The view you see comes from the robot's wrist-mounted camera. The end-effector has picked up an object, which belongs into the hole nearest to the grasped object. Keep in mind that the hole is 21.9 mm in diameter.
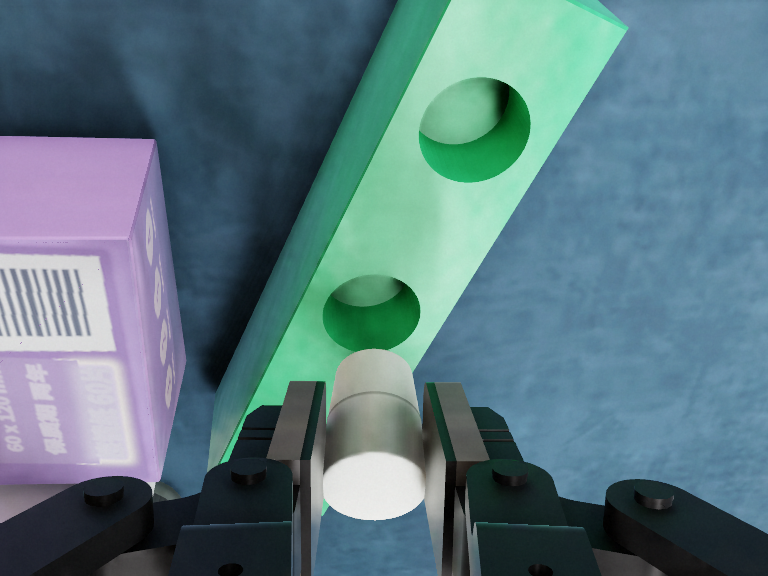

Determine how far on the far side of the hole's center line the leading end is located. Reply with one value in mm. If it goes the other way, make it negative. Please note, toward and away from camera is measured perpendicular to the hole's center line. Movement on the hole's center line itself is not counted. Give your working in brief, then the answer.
Leading end at x=374, y=375, hole at x=371, y=315
Gap along the axis ≈ 11.2 mm
Pushed straight in, it lands at x=369, y=343
Its miss has a component of 27.5 px to the far side
Scale that way ≈ 3.46 px/mm
Offset = 27.5 / 3.46 = 7.9 mm
Answer: 7.9

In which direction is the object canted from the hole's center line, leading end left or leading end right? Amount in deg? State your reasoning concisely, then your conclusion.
Leading end at x=374, y=375
30 mm back along its center line: x=374, y=488
If it were straight, that would be at x=388, y=483
The difference has a component of 15.2 px left
At about 5.35 px/mm, that's 15.2 / 5.35 = 2.8 mm
Its rear end leans asin(2.8 / 30) = 5° that way, so its leading end points right
Answer: right, 5°

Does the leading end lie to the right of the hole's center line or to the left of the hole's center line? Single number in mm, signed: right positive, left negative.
-1.4

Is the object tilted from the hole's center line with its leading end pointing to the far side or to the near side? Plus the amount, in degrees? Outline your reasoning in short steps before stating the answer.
Leading end at x=374, y=375
30 mm back along its center line: x=374, y=488
If it were straight, that would be at x=388, y=483
The difference has a component of 4.3 px to the far side
At about 3.56 px/mm, that's 4.3 / 3.56 = 1.2 mm
Its rear end leans asin(1.2 / 30) = 2° that way, so its leading end points to the near side
Answer: near side, 2°
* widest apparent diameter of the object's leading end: 77 px
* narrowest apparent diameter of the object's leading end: 55 px
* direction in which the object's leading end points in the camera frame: [-0.01, -0.62, 0.79]
